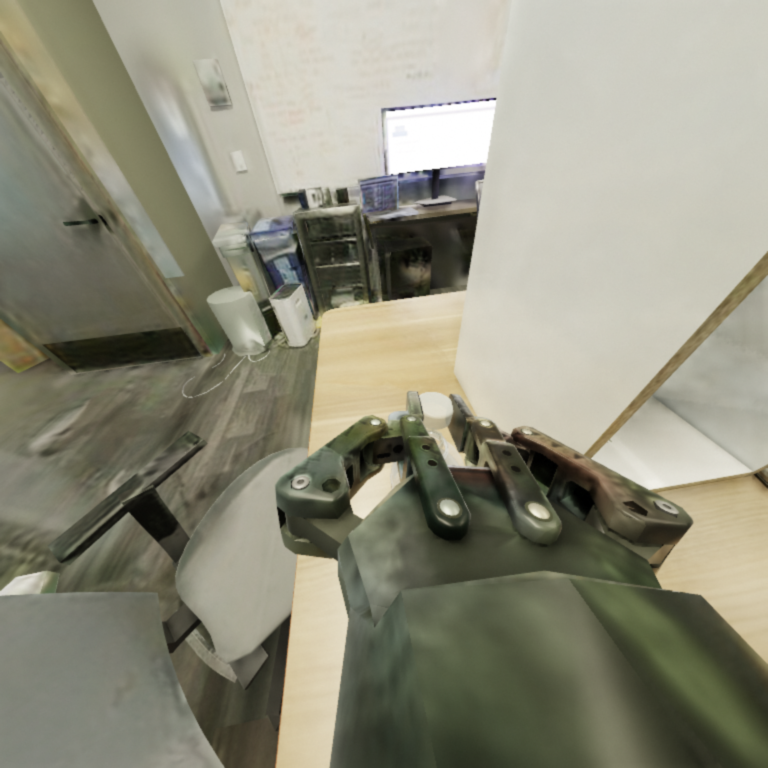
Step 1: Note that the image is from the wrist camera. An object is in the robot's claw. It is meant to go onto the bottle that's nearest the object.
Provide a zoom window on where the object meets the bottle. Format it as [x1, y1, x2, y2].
[380, 380, 480, 480]
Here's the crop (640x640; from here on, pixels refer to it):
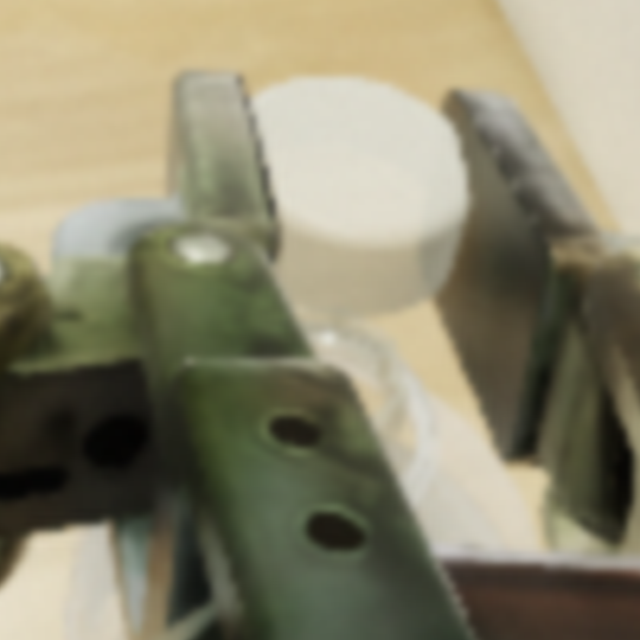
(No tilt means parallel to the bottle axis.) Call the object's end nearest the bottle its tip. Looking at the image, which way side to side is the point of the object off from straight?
Left
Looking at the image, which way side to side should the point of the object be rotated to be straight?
Right
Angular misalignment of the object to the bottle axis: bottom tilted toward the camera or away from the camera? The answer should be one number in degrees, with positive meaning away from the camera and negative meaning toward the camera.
-6
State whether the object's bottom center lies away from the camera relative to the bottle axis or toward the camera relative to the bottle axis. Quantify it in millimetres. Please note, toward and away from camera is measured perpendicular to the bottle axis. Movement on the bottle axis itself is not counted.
Away, 0.8 mm
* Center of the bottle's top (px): [321, 371]
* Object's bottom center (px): [335, 226]
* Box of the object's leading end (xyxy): [217, 145, 456, 318]
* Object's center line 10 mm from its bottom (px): [351, 158]
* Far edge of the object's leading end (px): [341, 147]
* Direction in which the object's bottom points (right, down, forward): [-0.04, 0.78, 0.62]
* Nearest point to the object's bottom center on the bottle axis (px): [334, 232]
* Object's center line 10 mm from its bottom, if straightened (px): [341, 163]
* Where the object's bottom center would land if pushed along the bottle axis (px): [322, 365]
